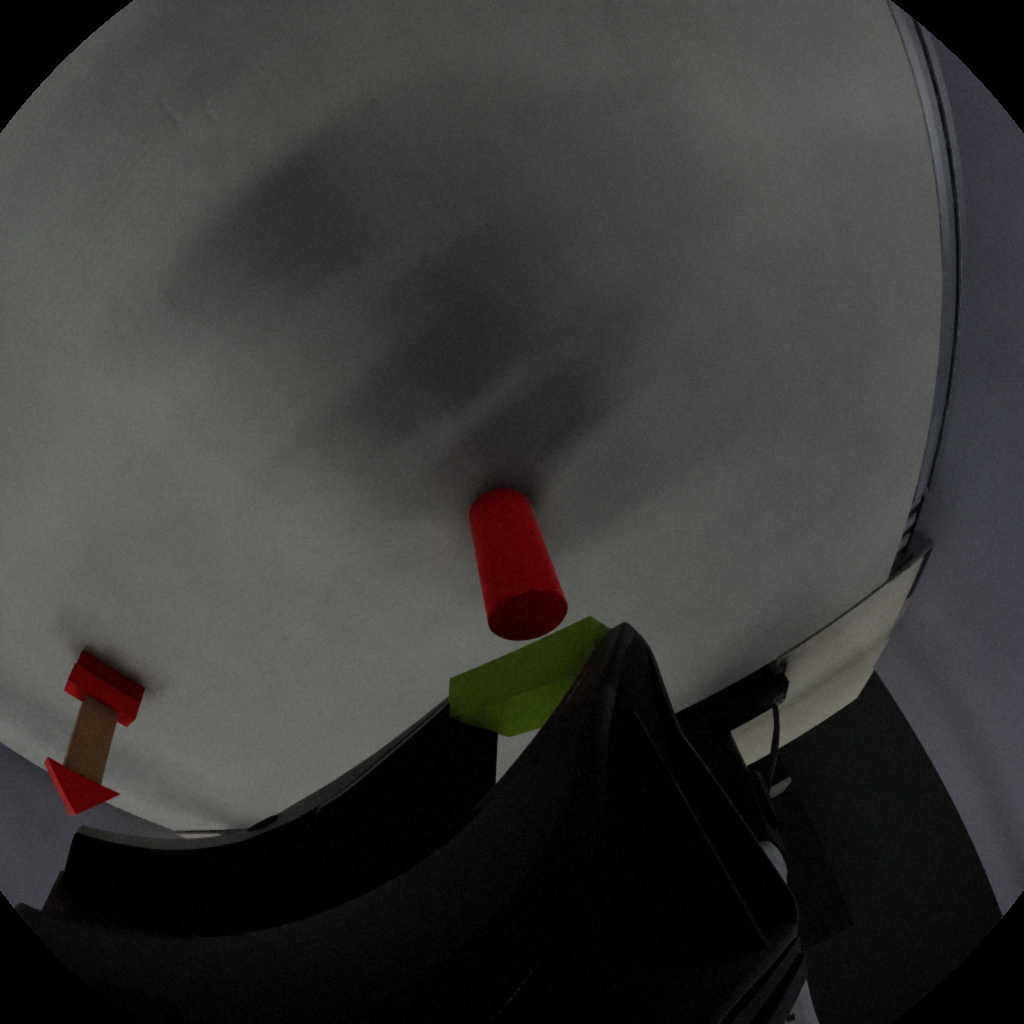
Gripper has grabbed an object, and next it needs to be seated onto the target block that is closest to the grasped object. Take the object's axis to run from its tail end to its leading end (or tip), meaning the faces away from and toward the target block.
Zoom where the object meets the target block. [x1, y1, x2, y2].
[450, 530, 760, 840]
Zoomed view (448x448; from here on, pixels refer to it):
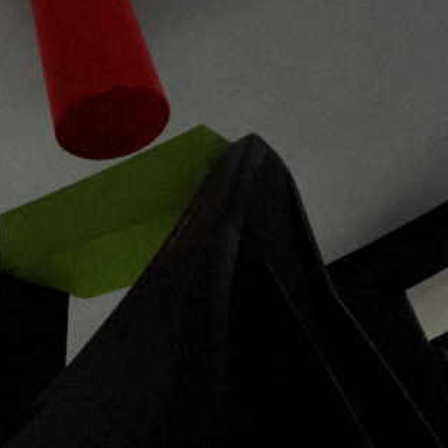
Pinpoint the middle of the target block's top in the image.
(113, 126)
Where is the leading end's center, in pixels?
(133, 196)
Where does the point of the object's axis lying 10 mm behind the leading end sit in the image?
(136, 243)
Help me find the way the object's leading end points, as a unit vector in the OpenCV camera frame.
[-0.02, -0.70, 0.72]
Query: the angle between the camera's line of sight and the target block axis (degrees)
53.2
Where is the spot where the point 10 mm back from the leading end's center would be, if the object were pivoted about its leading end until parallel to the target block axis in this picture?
(145, 240)
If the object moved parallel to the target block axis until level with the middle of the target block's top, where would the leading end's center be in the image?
(115, 131)
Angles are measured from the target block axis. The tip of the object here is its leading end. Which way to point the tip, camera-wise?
Away from the camera.
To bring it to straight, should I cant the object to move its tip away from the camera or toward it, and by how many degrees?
Tip away from the camera, 4.1°
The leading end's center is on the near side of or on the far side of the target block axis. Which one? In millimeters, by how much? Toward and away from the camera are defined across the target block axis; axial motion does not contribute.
2.0 mm to the far side
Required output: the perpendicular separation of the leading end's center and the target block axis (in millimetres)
2.0
